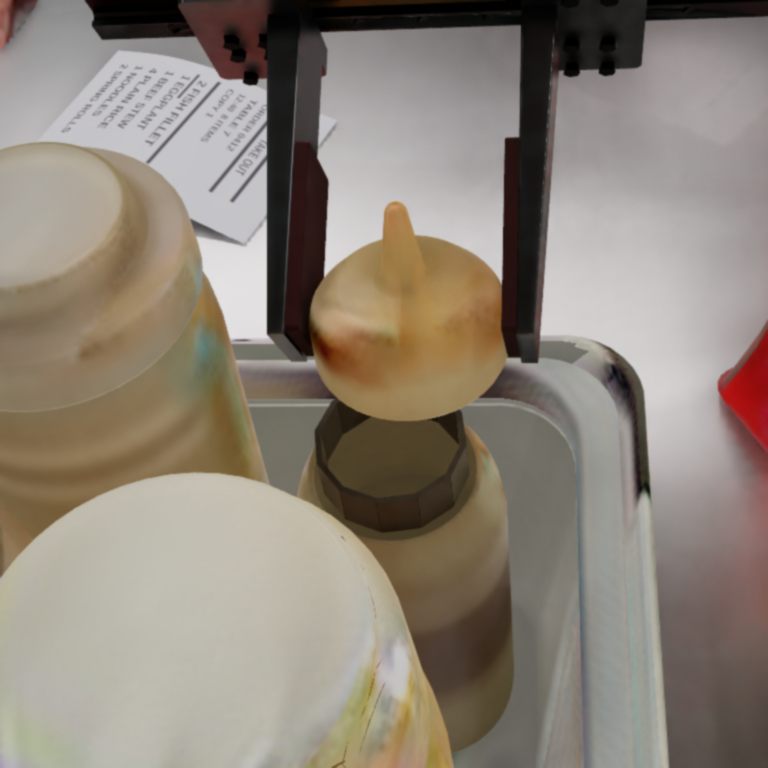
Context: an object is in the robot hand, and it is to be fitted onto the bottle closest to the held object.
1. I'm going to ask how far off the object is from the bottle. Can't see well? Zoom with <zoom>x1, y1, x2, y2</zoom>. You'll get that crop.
<zoom>190, 80, 650, 540</zoom>
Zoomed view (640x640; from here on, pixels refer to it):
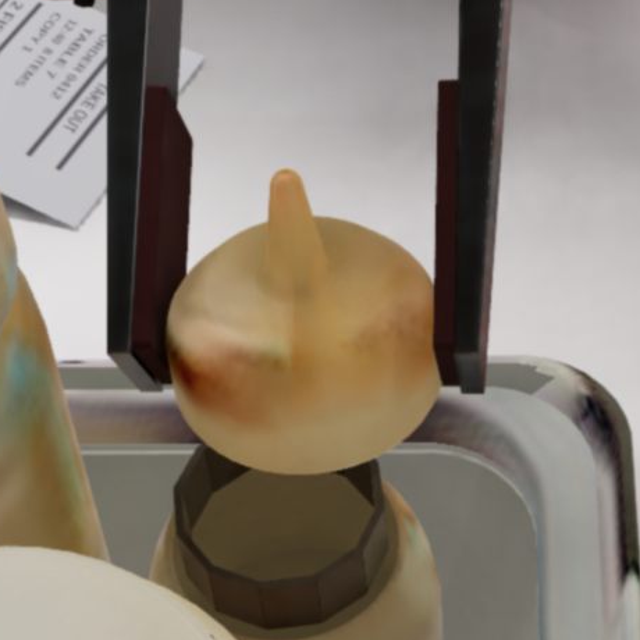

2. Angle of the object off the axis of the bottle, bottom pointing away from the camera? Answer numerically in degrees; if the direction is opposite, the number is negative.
-5

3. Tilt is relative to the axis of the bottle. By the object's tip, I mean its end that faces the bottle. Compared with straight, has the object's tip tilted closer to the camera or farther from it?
Closer to the camera.

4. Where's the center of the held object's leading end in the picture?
(308, 374)

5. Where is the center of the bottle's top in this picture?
(278, 497)

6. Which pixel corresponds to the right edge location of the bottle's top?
(383, 482)

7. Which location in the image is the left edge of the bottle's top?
(172, 512)

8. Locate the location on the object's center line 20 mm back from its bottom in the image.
(298, 283)

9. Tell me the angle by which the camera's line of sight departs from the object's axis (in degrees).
43

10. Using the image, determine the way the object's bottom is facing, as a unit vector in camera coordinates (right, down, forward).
[0.10, 0.66, 0.74]

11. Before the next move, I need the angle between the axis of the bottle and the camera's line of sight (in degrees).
35

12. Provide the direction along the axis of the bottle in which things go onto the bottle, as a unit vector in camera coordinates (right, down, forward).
[0.09, 0.60, 0.79]

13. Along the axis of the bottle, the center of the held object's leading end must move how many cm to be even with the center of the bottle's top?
3.22 cm

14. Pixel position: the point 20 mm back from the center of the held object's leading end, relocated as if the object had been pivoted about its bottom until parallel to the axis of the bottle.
(298, 291)

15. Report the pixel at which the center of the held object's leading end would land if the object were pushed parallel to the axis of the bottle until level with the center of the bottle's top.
(323, 491)
